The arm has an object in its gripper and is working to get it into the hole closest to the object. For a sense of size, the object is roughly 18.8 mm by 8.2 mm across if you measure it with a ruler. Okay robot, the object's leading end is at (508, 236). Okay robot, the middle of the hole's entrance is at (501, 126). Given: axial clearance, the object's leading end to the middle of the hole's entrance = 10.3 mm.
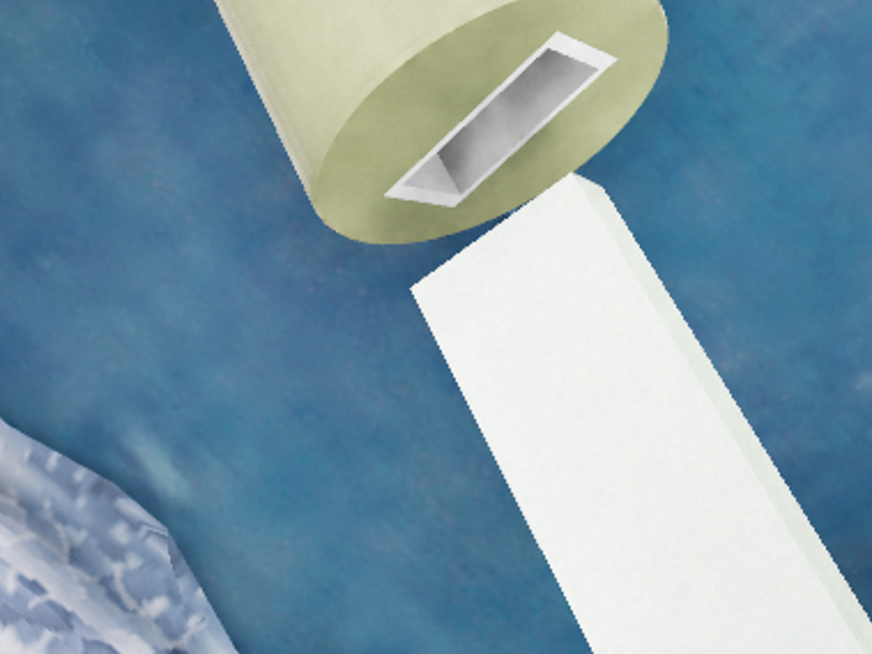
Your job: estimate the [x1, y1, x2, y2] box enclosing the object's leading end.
[410, 172, 602, 294]
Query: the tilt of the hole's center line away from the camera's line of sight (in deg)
62°
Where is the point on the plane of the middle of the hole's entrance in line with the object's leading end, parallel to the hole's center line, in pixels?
(459, 153)
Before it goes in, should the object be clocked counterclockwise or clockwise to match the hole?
counterclockwise
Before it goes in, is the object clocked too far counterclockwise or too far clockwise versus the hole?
clockwise
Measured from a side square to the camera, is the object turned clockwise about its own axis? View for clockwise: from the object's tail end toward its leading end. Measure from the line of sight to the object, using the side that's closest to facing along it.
No
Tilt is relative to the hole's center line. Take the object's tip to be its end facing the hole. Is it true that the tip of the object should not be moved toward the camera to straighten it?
Yes
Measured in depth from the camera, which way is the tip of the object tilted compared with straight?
Toward the camera
